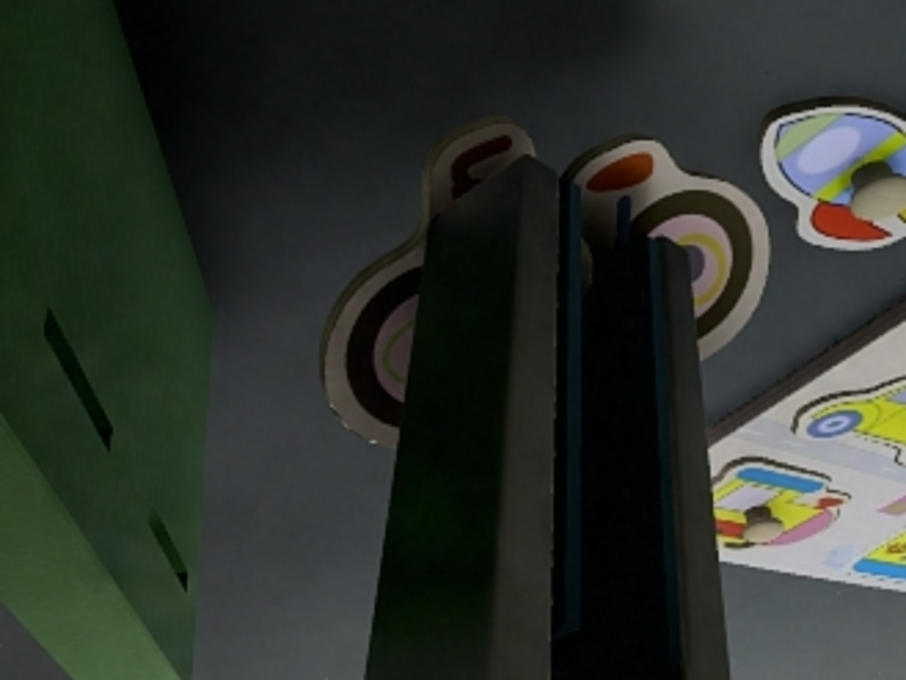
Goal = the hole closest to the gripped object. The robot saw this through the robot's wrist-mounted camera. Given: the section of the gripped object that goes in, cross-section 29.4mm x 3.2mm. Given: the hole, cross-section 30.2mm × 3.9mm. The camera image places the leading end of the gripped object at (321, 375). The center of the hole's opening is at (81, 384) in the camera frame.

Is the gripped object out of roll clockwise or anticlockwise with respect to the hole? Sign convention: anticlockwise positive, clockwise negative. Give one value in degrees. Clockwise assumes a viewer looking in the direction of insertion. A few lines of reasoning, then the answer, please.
Across its leading end, its midline runs from (315, 332) to (326, 417)
Matched to the hole, that would run from (321, 347) to (320, 401)
So it's rolled about 28° clockwise
Answer: -28
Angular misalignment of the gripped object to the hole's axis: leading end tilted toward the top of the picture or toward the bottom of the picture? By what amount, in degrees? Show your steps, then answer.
Leading end at (321, 375)
50 mm back along its center line: (647, 293)
If it were straight, that would be at (684, 337)
The difference has a component of 48.5 px toward the top of the picture
At about 7.03 px/mm, that's 48.5 / 7.03 = 6.9 mm
Its back end leans asin(6.9 / 50) = 8° that way, so its leading end points toward the bottom of the picture
Answer: down, 8°
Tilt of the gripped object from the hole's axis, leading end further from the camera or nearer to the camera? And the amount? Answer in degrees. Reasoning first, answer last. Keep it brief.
If it were straight, the gripped object would be seen about 86° from end-on
It's seen about 98° from end-on
Its back end leans 98 - 86 = 12° further from the camera, so its leading end points nearer to the camera
Answer: nearer, 12°
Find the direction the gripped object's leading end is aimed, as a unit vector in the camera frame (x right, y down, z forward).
[-0.93, 0.18, -0.34]
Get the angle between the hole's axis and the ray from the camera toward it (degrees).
73°
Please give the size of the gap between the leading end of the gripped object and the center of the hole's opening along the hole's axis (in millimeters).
30.4 mm
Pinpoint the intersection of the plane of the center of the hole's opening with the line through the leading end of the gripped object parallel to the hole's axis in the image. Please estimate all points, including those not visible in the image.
(87, 400)
